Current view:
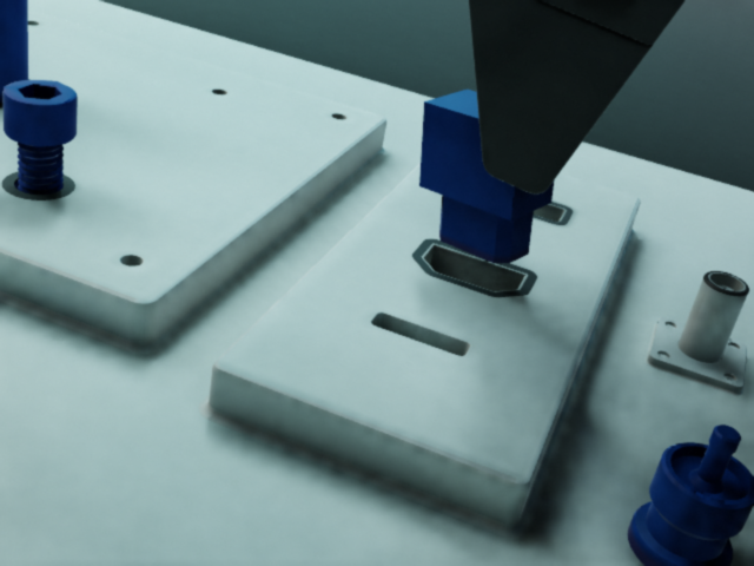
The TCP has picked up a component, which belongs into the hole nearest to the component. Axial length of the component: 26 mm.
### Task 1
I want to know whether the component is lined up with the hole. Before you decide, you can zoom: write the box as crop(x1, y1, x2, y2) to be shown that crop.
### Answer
crop(360, 140, 590, 370)
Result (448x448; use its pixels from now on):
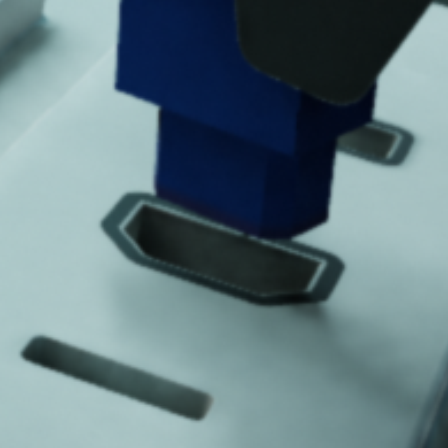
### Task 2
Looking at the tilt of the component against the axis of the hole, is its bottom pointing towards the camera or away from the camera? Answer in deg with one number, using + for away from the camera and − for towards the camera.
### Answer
-1
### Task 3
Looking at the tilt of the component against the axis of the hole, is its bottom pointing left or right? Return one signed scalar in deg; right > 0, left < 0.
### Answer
8
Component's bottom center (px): [232, 204]
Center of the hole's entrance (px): [218, 252]
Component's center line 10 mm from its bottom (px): [241, 107]
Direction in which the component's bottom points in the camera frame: [-0.03, 0.89, 0.46]
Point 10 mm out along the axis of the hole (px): [241, 160]
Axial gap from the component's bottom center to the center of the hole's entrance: 5.4 mm
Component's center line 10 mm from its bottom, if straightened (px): [256, 110]
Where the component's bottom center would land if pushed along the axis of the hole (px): [220, 253]
